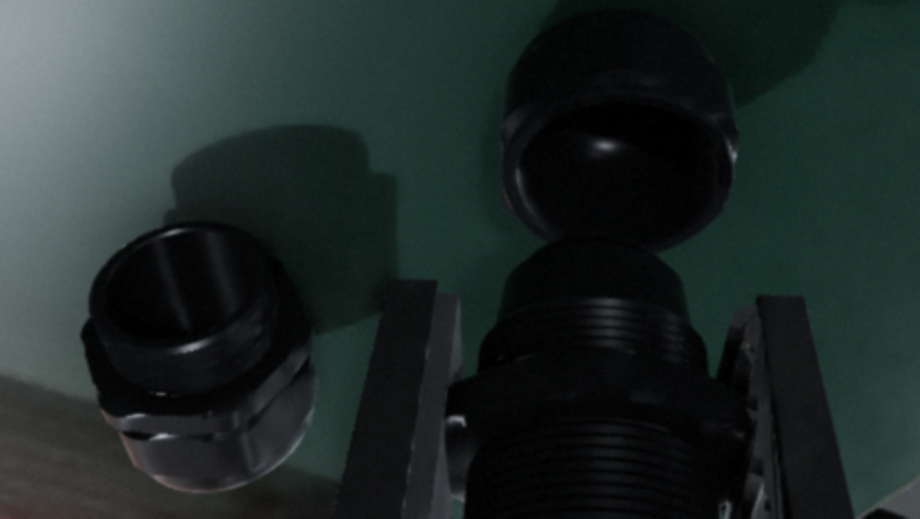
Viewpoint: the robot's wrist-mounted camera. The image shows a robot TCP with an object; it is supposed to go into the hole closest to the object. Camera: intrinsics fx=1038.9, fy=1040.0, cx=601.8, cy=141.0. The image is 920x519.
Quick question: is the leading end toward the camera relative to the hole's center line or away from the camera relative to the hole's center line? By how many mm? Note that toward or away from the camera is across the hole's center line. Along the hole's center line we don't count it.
away, 1 mm
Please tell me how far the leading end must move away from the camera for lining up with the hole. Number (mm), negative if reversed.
-1
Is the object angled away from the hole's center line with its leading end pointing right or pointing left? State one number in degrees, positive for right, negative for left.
1
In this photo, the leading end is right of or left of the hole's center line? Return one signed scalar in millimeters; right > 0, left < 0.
-4
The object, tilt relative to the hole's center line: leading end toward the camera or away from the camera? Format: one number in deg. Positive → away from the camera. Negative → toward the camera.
-7
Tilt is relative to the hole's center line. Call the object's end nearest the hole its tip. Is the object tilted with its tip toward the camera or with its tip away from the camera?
It's tilted 7° with its tip toward the camera.
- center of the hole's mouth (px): [618, 181]
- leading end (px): [594, 271]
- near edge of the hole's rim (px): [617, 103]
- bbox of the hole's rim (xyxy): [517, 104, 718, 249]
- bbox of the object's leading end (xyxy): [519, 227, 668, 311]
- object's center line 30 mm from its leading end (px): [592, 460]
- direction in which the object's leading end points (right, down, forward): [0.00, -0.75, 0.66]
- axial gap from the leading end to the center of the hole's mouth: 18 mm
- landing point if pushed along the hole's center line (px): [593, 188]
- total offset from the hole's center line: 4 mm
